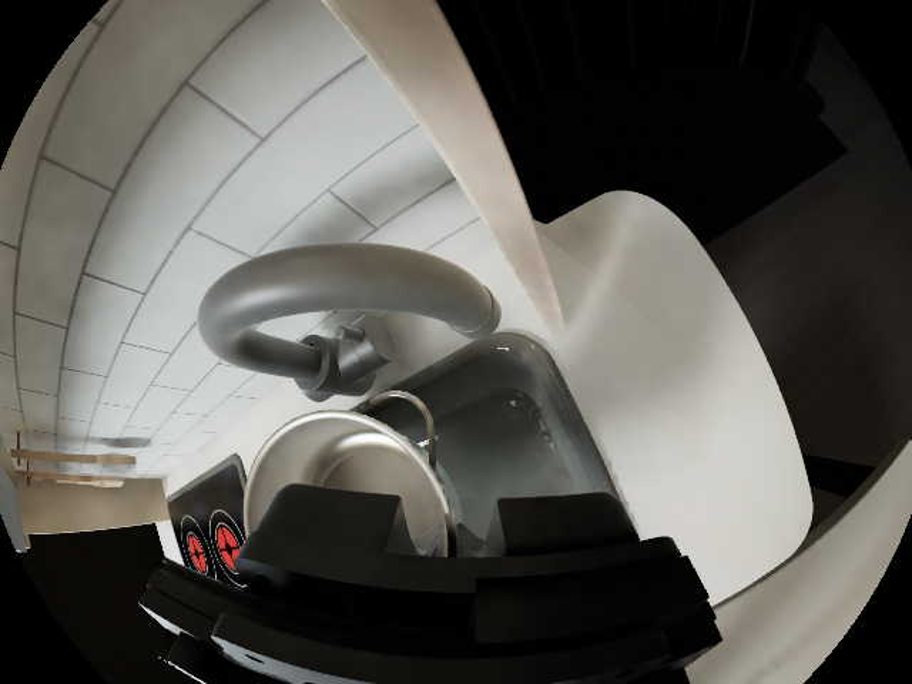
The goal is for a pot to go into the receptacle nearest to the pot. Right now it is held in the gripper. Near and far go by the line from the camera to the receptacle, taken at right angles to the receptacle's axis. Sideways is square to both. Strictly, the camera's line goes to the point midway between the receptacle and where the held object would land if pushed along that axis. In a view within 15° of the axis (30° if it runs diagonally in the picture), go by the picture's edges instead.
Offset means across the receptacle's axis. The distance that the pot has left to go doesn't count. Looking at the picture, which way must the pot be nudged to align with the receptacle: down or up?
Down
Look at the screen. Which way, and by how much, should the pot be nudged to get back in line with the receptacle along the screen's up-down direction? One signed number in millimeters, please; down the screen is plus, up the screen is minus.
+17.0 mm
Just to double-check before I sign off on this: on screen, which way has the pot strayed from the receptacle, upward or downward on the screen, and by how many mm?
Upward, 17.0 mm
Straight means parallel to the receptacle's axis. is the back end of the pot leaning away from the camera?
no
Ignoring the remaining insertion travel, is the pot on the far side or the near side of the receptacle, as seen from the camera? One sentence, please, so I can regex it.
It is on the far side.
